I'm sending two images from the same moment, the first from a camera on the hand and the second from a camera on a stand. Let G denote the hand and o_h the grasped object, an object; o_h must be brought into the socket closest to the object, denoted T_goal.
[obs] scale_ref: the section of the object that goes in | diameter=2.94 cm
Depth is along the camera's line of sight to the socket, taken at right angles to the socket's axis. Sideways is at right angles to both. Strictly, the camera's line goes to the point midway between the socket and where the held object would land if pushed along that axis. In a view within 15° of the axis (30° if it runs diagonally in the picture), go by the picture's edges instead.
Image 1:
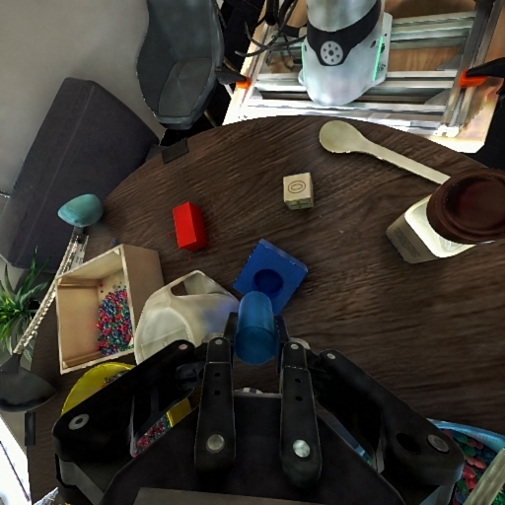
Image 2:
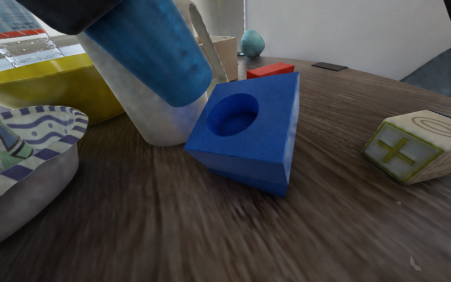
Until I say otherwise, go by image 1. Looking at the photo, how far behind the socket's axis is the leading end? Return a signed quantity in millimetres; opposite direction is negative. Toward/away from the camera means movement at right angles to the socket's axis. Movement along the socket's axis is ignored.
+15
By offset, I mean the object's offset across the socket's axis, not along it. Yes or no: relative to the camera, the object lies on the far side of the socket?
Yes
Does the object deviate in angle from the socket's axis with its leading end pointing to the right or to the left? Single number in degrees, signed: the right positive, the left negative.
-8
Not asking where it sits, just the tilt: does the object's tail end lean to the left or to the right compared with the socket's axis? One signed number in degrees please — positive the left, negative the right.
-8
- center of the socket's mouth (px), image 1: [267, 284]
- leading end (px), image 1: [255, 305]
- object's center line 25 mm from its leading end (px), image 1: [255, 319]
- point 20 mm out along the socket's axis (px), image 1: [265, 291]
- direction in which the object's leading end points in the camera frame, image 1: [0.03, -0.21, 0.98]
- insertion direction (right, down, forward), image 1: [0.17, -0.19, 0.97]
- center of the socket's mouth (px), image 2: [231, 113]
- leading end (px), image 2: [188, 84]
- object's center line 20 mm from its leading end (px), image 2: [158, 48]
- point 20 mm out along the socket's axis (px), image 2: [215, 84]
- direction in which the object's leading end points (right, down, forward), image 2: [0.40, 0.39, 0.83]
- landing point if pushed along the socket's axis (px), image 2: [209, 113]
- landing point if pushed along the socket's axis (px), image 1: [259, 296]
